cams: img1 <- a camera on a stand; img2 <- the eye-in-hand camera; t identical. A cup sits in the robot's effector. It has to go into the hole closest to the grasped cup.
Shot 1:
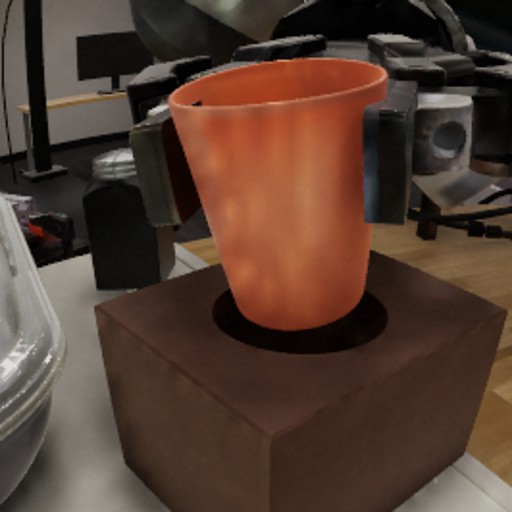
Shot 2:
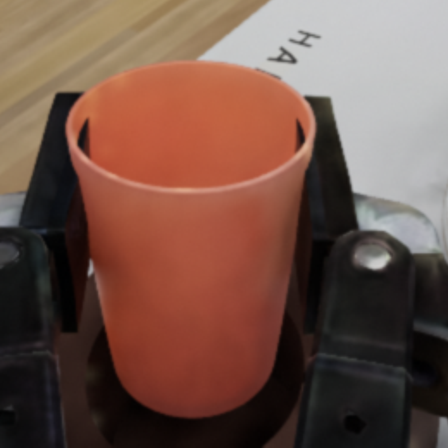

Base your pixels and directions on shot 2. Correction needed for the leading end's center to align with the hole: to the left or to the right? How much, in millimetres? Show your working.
Leading end at (195, 356), hole at (194, 364)
Gap along the axis ≈ 3.5 mm
Pushed straight in, it lands at (196, 367)
Its miss has a component of 2.0 px to the right
Scale that way ≈ 5.27 px/mm
Offset = 2.0 / 5.27 = 0.4 mm
So: Left, 0.4 mm

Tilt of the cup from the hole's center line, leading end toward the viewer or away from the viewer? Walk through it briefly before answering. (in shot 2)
If it were straight, the cup would be seen about 33° from end-on
It's seen about 45° from end-on
Its rear end leans 45 - 33 = 12° away from the viewer, so its leading end points toward the viewer
So: Toward

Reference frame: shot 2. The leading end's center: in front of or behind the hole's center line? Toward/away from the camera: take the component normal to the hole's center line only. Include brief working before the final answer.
Shot 2: leading end at (195, 356), hole at (194, 364)
Shot 1: leading end at (300, 293), hole at (300, 308)
Let g be the gap along the axis, d the offset away from shot 2's camera, and s the offset to the right in shot 2
s ≈ 0.4 mm
In shot 2 it looks 1.2 mm out along the axis: 0.54 g + 0.84 d = 1.2
In shot 1 it looks 3.5 mm out along the axis: 0.89 g - 0.45 d + 0.01 s = 3.5
Solving: g = 3.5 mm, d = -0.8 mm
So: In front

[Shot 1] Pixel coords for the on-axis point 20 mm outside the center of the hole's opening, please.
(305, 230)

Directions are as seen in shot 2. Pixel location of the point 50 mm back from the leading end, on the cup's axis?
(191, 128)

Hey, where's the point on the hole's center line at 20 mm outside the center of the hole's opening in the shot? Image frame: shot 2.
(182, 300)

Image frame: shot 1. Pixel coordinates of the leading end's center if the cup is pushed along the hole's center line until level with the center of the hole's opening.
(299, 307)

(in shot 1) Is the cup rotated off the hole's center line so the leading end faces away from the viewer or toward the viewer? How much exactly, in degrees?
Away, 11 degrees

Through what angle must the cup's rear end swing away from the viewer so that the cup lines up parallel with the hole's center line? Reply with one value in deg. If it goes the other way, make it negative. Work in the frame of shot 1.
11
